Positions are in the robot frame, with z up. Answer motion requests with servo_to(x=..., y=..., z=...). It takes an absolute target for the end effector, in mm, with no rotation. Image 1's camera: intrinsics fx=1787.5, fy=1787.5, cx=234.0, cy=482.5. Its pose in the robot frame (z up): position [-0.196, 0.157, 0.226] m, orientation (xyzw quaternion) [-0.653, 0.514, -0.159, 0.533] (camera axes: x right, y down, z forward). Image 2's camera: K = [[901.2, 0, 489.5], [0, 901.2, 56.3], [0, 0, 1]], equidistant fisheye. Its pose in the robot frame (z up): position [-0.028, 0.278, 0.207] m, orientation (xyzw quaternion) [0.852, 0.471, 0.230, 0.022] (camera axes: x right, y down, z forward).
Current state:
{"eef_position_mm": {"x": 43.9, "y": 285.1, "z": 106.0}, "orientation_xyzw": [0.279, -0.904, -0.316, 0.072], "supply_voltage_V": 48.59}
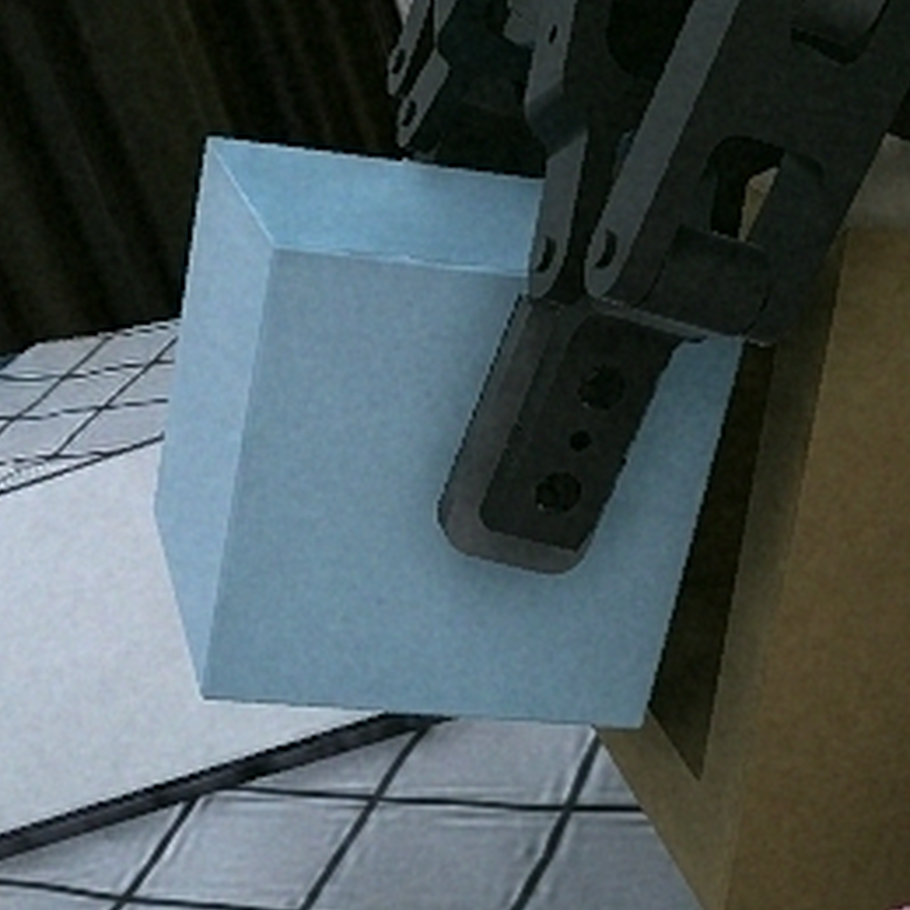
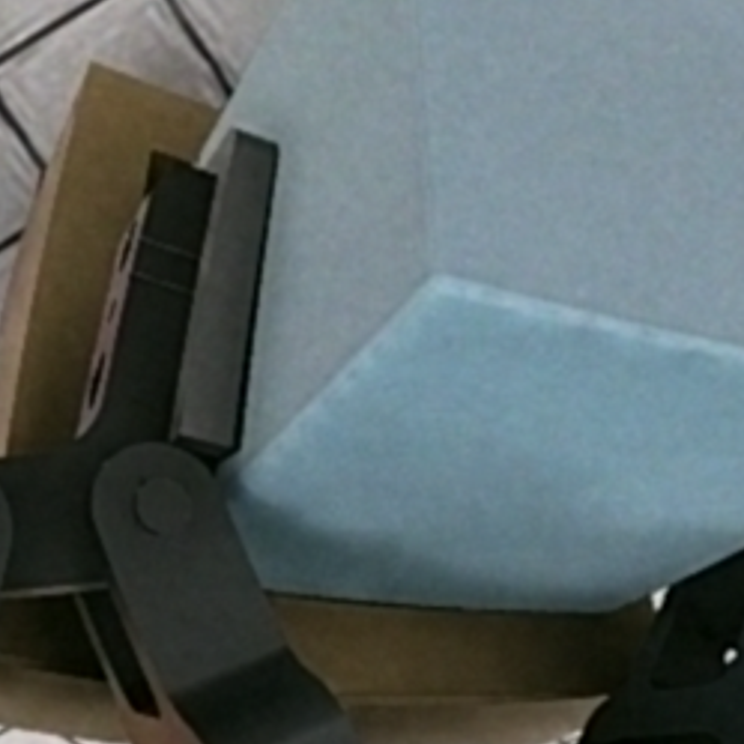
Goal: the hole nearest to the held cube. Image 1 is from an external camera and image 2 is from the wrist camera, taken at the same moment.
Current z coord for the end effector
106.0 mm
